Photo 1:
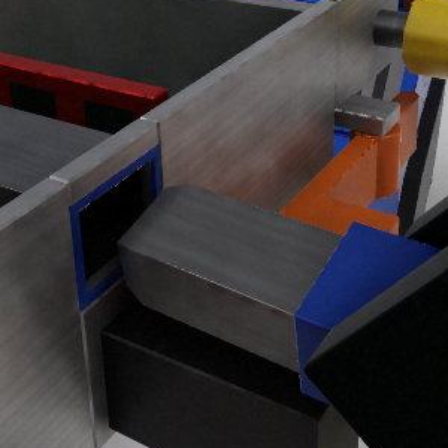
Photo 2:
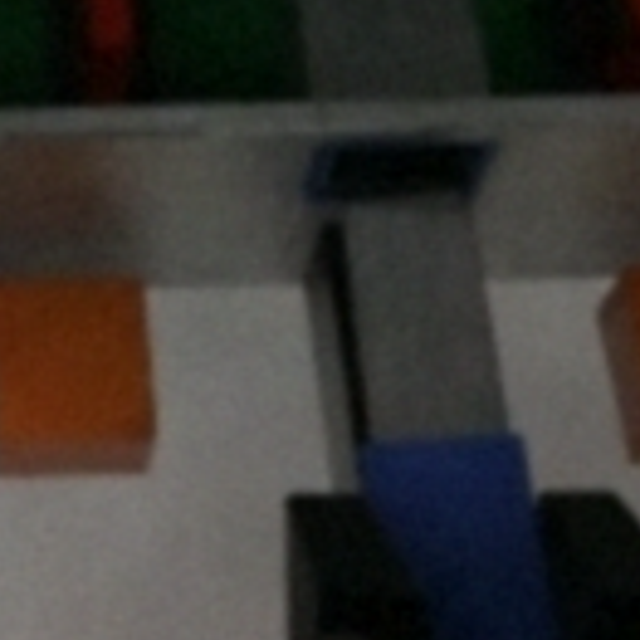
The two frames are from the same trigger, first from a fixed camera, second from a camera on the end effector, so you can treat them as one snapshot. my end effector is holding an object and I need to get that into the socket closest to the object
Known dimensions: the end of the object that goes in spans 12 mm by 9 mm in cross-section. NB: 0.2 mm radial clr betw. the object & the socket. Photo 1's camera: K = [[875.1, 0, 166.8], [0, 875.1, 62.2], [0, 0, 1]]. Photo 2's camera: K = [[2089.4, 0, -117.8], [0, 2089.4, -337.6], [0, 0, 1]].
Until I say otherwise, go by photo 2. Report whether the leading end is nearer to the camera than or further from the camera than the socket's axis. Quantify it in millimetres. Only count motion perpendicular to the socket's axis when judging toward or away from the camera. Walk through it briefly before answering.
Photo 2: leading end at [405, 207], socket at [399, 173]
Photo 1: leading end at [145, 235], socket at [122, 225]
Let g be the gap along the axis, d the offset away from photo 2's camera, and s the offset to the right in photo 2
s ≈ 0.0 mm
In photo 2 it looks 3.2 mm out along the axis: 0.92 g + 0.4 d = 3.2
In photo 1 it looks 0.2 mm across the axis (down is positive): 0.62 d - 0.78 s = 0.2
Solving: g = 3.3 mm, d = 0.3 mm
Answer: 0.3 mm further
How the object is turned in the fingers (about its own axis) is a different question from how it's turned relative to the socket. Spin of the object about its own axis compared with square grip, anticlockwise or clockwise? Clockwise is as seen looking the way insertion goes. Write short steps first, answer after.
Across its leading end, its midline runs from [347, 213] to [464, 201]
Square in the fingers, that would run from [347, 207] to [463, 206]
So it's rolled about 14° anticlockwise
Answer: Anticlockwise
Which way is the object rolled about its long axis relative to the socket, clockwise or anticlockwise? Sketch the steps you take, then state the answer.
Across its leading end, its midline runs from [347, 213] to [464, 201]
Matched to the socket, that would run from [347, 208] to [463, 206]
So it's rolled about 13° anticlockwise
Answer: Anticlockwise
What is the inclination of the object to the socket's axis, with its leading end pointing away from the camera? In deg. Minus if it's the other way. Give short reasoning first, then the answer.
Leading end at [405, 207]
30 mm back along its center line: [455, 538]
If it were straight, that would be at [460, 534]
The difference has a component of 3.9 px further from the camera
At about 3.27 px/mm, that's 3.9 / 3.27 = 1.2 mm
Its tail end leans asin(1.2 / 30) = 2° that way, so its leading end points nearer to the camera
Answer: -2
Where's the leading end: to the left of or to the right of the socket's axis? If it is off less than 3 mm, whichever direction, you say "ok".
ok
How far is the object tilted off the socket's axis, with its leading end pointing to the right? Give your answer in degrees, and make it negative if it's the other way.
1
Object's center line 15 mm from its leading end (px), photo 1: [258, 278]
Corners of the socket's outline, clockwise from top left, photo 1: [83, 213], [151, 164], [156, 235], [90, 290]
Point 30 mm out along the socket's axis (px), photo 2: [452, 493]
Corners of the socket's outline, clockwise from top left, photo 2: [338, 151], [477, 149], [457, 194], [323, 196]
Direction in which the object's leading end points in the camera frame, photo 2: [0.00, -0.81, 0.59]
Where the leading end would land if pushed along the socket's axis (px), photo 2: [400, 175]
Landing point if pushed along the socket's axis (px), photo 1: [123, 227]
